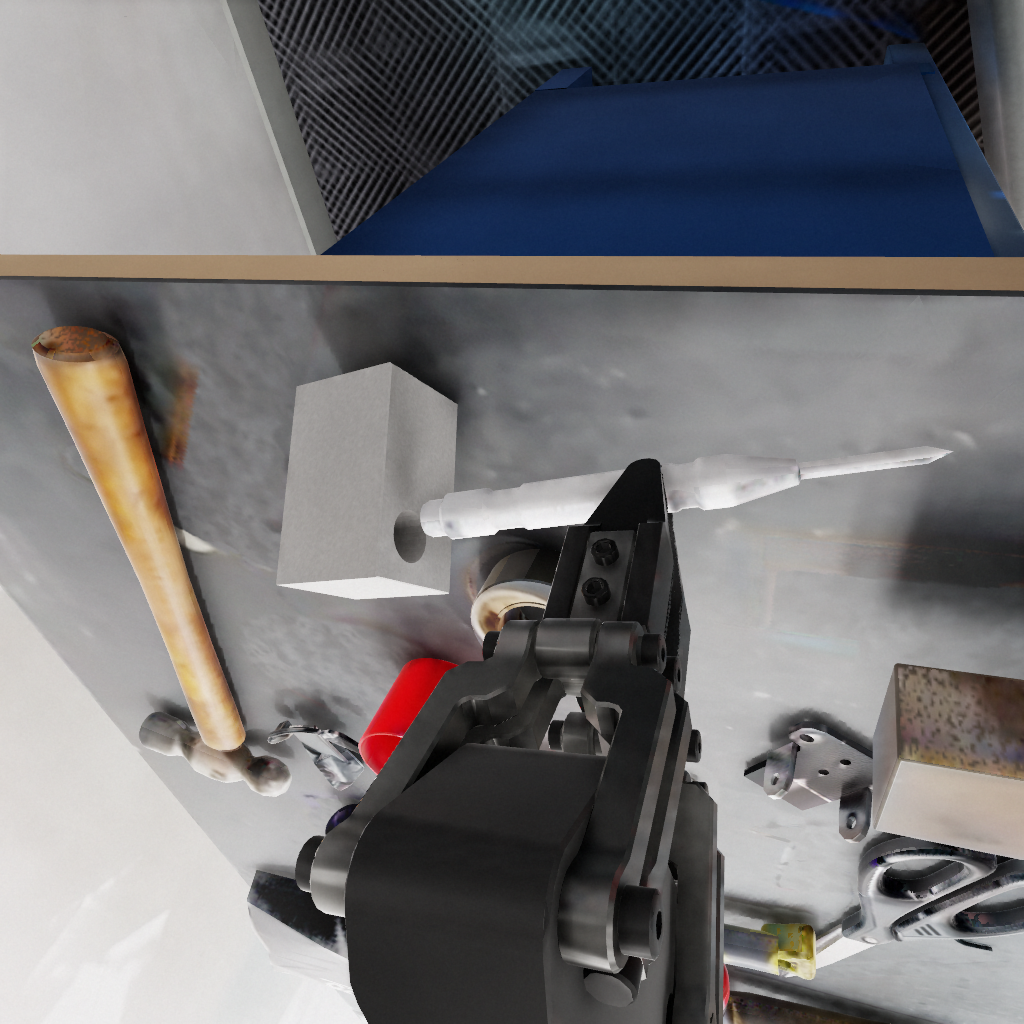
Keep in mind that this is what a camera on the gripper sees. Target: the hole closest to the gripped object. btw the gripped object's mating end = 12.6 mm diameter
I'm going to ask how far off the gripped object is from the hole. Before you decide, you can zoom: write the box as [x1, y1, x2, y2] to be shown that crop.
[340, 350, 660, 670]
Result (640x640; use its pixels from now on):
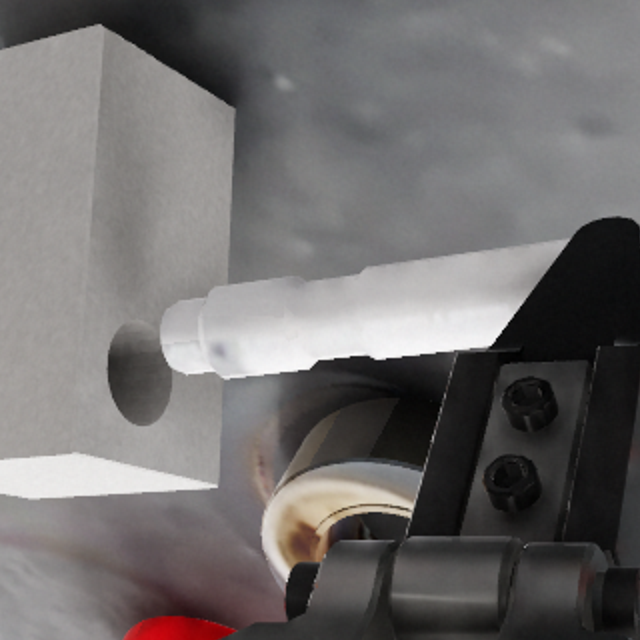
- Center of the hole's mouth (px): [140, 372]
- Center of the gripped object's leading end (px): [172, 339]
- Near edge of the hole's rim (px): [106, 377]
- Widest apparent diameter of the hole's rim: 107 px
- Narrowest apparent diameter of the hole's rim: 65 px
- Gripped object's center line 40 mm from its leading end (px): [450, 303]
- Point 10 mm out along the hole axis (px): [198, 366]
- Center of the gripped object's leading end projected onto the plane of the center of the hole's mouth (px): [128, 344]
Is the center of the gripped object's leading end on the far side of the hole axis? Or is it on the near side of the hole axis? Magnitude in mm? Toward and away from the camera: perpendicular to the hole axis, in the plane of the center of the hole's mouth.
Near side, 2.0 mm
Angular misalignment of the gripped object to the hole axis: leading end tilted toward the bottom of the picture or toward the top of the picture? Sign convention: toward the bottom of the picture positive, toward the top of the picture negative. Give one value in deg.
+1
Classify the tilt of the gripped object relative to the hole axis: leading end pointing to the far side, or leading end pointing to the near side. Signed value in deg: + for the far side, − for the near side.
-10
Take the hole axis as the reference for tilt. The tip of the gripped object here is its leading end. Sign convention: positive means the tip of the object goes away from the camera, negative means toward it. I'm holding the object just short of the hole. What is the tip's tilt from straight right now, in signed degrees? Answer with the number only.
-10
